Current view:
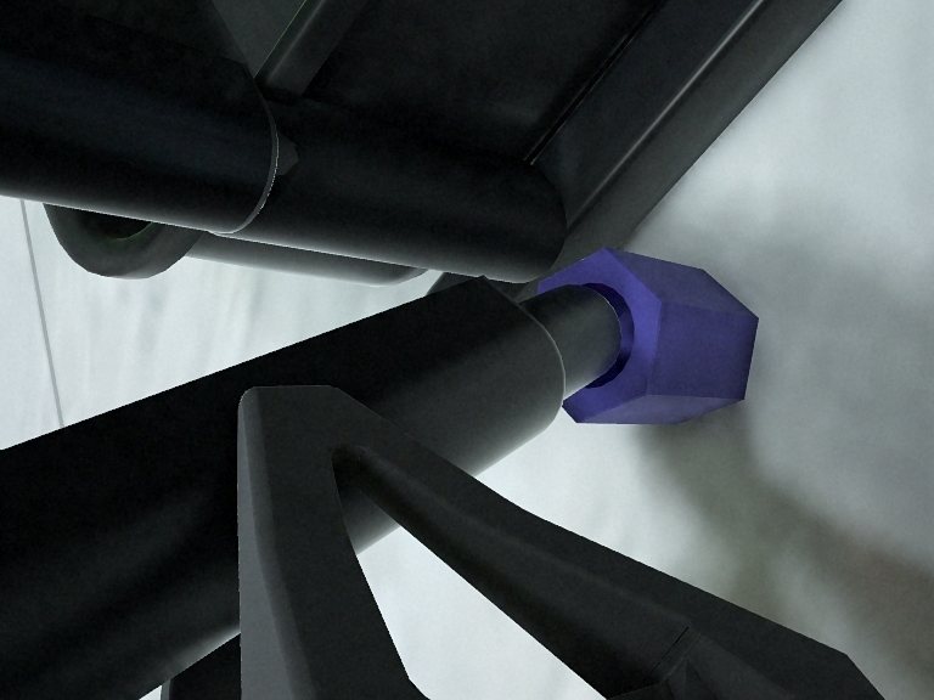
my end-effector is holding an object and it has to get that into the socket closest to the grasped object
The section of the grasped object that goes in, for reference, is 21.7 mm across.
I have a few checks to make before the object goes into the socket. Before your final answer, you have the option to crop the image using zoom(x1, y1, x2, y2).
zoom(230, 110, 670, 550)
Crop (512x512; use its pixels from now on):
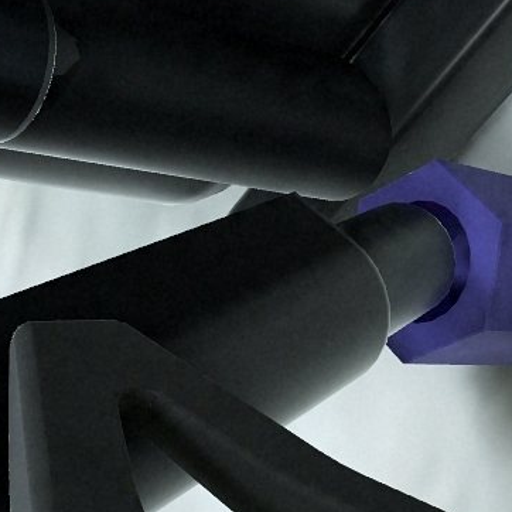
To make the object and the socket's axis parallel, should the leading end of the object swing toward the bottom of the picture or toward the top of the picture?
down
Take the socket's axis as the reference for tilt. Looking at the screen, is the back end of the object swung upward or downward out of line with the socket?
downward
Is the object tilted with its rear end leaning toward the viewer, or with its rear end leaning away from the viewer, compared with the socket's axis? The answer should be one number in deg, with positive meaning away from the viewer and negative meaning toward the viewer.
-12
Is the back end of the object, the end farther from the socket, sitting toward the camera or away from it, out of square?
Toward the camera
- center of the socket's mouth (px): (418, 261)
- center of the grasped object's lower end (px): (405, 257)
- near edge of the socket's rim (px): (470, 268)
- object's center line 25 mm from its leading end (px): (340, 291)
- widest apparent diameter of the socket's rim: 123 px
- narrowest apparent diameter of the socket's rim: 99 px
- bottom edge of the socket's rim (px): (410, 323)
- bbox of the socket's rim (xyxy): [370, 200, 470, 323]
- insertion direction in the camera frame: [0.68, 0.06, 0.73]
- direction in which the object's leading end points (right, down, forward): [0.53, -0.25, 0.81]
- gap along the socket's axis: 5.0 mm
